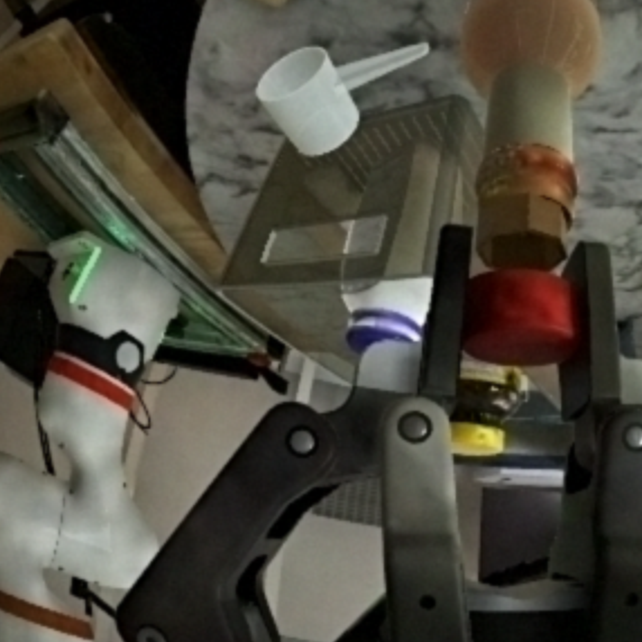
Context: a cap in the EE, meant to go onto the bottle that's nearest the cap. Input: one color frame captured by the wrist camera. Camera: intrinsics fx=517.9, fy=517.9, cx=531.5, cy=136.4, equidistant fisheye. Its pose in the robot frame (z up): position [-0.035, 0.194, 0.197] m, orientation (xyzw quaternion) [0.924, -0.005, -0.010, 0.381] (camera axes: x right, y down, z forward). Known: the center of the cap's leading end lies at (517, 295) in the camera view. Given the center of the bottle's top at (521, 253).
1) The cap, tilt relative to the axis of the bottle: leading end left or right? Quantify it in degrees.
Right, 1°
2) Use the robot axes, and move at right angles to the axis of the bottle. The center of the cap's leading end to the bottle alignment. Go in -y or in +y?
+y
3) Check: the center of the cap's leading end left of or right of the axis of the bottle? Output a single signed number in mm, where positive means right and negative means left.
0
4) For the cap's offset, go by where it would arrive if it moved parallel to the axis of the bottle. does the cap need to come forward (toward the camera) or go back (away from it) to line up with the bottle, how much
forward, 3 mm
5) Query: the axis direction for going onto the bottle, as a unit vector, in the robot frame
[0.00, 0.00, -1.00]
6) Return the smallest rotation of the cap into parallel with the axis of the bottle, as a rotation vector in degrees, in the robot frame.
[0, 1, 0]
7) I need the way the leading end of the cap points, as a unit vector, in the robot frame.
[0.01, -0.01, -1.00]
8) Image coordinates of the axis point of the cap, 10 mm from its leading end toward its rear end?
(515, 336)
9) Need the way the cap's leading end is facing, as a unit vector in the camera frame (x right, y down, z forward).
[0.03, -0.70, 0.71]
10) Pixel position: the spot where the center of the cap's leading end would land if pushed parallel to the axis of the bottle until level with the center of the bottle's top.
(518, 259)
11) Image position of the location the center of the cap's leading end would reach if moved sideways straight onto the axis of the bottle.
(520, 289)
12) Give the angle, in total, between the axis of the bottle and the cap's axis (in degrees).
1°
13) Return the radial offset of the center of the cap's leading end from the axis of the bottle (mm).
3 mm
